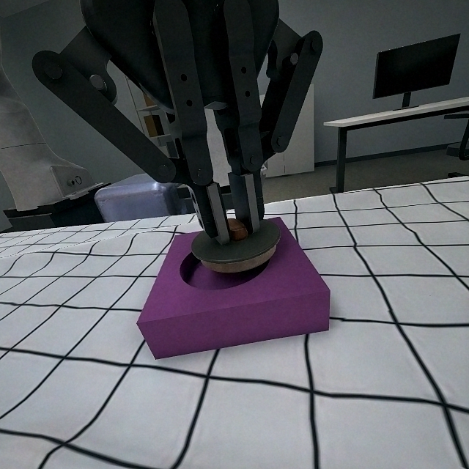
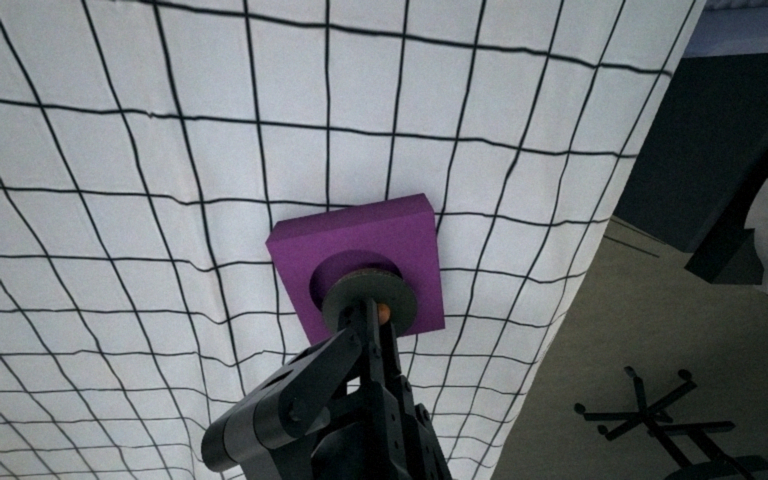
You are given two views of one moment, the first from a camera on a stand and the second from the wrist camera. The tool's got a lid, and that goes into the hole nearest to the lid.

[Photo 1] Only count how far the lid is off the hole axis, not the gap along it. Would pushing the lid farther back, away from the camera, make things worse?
Yes
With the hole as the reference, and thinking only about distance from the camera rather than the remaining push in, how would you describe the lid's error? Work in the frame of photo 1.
Further from the camera than the target
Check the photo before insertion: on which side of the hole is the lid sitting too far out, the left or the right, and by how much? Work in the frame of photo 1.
The right, 10.1 mm
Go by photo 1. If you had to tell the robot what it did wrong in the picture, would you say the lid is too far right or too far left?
I'd say it's too far right.
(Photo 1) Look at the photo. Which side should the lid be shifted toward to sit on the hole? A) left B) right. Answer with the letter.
A
